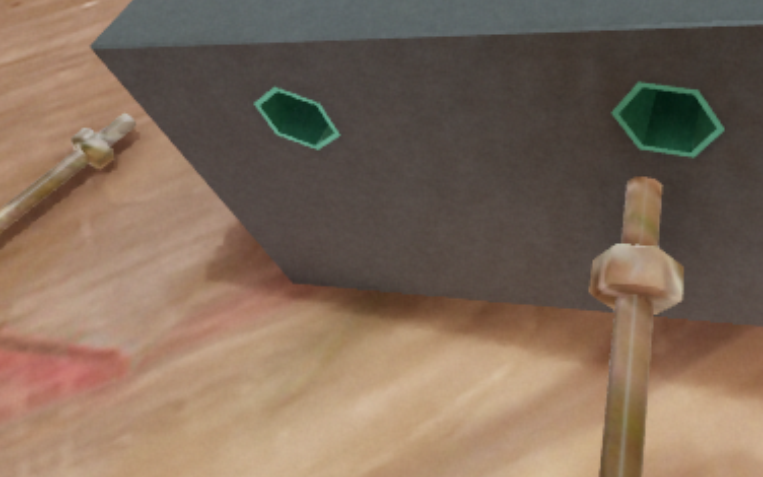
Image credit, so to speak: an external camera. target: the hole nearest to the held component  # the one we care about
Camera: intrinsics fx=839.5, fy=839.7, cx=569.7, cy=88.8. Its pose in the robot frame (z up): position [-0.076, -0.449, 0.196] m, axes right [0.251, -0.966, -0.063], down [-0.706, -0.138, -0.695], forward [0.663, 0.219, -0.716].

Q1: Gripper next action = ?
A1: Tilt the held component's back end 8° to the left and 9° toward the viewer, pivoting on its leading end. Shift the held component 4.8 mm away from the viewer. Then push it straight in.

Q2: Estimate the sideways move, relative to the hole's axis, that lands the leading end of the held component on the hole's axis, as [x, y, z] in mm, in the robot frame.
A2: [0.0, -0.2, -4.8]

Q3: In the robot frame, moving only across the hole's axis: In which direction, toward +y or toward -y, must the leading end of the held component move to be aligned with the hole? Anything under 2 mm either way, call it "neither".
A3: neither

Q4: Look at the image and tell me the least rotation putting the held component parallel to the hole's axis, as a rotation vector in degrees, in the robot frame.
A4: [0, 10, -7]
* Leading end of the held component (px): [644, 185]
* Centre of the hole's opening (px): [667, 121]
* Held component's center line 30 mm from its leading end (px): [623, 438]
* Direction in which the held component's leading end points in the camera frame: [0.12, -0.83, 0.55]
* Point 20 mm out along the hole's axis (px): [639, 237]
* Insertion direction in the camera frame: [0.25, -0.71, 0.66]
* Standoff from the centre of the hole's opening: 15.5 mm
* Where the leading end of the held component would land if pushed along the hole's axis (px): [666, 97]
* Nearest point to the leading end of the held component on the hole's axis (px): [646, 209]
